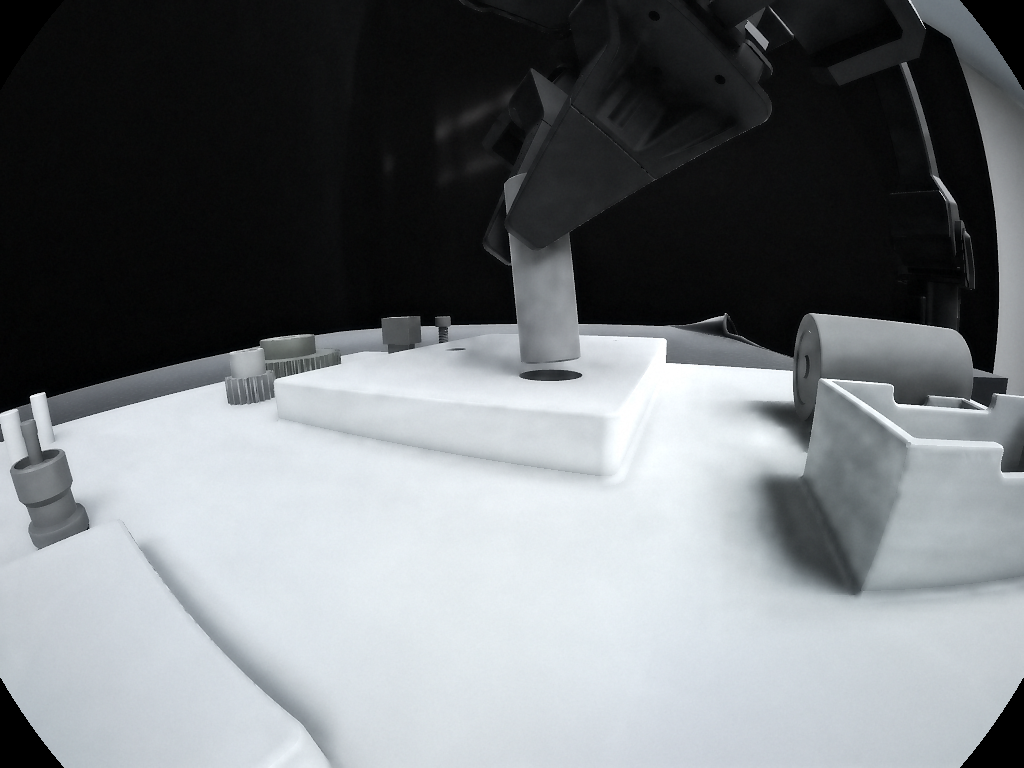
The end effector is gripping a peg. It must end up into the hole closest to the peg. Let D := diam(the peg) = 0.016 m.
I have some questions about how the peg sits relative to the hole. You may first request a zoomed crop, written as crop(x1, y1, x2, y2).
crop(440, 190, 650, 400)
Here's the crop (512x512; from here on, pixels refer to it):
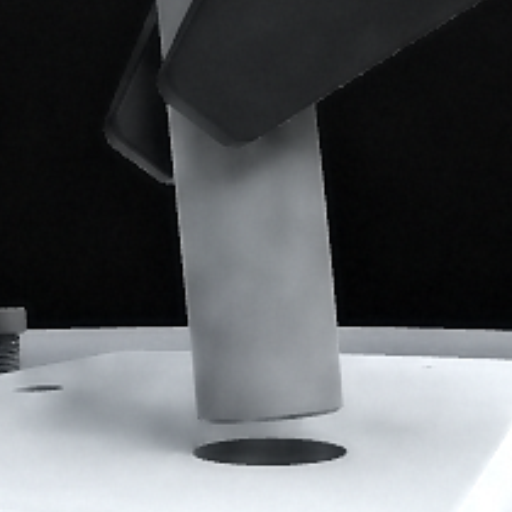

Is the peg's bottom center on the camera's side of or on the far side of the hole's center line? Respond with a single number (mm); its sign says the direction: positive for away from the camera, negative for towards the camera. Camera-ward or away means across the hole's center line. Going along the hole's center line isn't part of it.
0

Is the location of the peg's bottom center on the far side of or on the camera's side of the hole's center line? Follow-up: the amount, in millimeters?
0 mm

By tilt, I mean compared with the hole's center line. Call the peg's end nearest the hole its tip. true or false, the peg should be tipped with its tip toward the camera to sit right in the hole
false

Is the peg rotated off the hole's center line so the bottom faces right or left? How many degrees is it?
4° right

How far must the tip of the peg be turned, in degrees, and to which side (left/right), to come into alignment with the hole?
4 degrees, left
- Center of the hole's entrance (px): (269, 450)
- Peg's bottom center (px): (270, 414)
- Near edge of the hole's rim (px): (269, 465)
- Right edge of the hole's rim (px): (346, 449)
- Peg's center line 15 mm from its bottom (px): (258, 277)
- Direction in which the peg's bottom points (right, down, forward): [0.09, 0.99, 0.14]
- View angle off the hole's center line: 79°
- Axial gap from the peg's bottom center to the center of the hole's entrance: 4 mm
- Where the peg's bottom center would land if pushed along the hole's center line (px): (270, 450)
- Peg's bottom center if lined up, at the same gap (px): (269, 414)
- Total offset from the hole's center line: 0 mm
